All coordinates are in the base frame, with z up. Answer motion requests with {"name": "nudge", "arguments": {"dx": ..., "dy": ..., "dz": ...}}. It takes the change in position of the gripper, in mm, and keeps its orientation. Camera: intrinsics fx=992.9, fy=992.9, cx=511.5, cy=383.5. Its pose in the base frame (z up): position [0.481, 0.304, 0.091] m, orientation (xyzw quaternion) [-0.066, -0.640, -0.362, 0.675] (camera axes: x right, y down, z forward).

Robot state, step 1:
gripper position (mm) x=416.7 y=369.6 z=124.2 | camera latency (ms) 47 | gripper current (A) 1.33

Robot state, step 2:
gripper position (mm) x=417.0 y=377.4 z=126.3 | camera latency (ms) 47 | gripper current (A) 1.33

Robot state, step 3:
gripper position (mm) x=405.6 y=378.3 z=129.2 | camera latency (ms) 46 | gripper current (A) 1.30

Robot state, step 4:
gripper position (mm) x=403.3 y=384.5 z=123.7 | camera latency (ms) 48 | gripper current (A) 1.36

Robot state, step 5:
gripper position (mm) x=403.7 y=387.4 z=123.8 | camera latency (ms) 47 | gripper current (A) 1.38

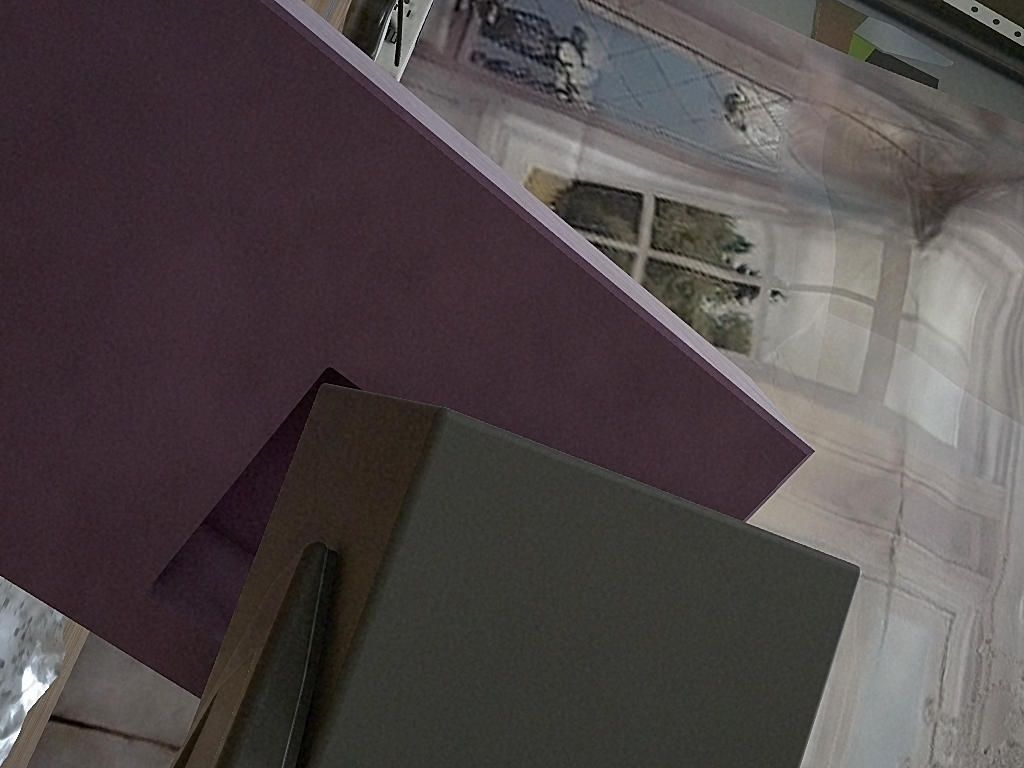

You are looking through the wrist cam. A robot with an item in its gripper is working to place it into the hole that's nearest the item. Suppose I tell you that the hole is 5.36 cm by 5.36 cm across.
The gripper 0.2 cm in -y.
{"name": "nudge", "arguments": {"dx": 0.0, "dy": -2.0, "dz": 0.0}}
